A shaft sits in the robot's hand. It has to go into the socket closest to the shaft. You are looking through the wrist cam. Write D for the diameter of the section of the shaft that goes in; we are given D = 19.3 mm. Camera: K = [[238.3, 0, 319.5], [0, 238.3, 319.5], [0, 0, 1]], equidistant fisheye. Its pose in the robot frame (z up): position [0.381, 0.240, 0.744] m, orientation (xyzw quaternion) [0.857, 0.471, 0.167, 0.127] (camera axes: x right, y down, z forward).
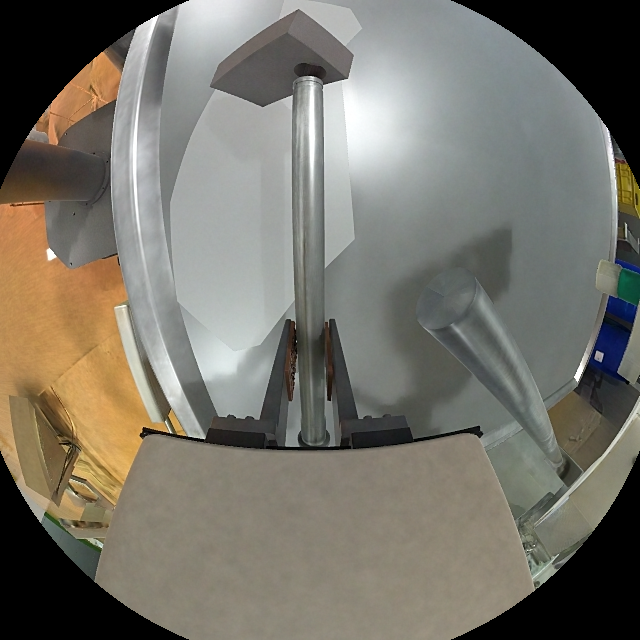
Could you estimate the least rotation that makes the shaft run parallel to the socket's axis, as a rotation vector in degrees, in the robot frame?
[1, 1, -11]
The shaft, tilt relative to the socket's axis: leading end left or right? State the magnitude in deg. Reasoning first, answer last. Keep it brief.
Leading end at [308, 82]
50 mm back along its center line: [307, 145]
If it were straight, that would be at [291, 144]
The difference has a component of 16.0 px right
At about 1.65 px/mm, that's 16.0 / 1.65 = 9.7 mm
Its back end leans asin(9.7 / 50) = 11° that way, so its leading end points left
Answer: left, 11°
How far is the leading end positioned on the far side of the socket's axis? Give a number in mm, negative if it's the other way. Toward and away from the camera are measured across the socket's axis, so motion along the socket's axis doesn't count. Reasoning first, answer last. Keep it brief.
Leading end at [308, 82], socket at [310, 71]
Gap along the axis ≈ 9.5 mm
Pushed straight in, it lands at [310, 73]
Its miss has a component of 1.2 px away from the camera
Scale that way ≈ 0.8 px/mm
Offset = 1.2 / 0.8 = 1.5 mm
Answer: +1.5
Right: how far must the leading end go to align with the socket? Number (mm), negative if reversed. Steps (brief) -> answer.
Leading end at [308, 82], socket at [310, 71]
Gap along the axis ≈ 9.5 mm
Pushed straight in, it lands at [310, 73]
Its miss has a component of 1.3 px right
Scale that way ≈ 1.53 px/mm
Offset = 1.3 / 1.53 = 0.8 mm
Answer: -0.8
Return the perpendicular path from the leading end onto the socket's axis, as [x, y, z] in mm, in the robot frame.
[-0.5, -0.6, 1.5]
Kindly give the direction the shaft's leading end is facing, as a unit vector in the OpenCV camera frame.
[-0.01, -0.93, -0.36]
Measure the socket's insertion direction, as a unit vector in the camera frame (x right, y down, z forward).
[0.19, -0.92, -0.34]
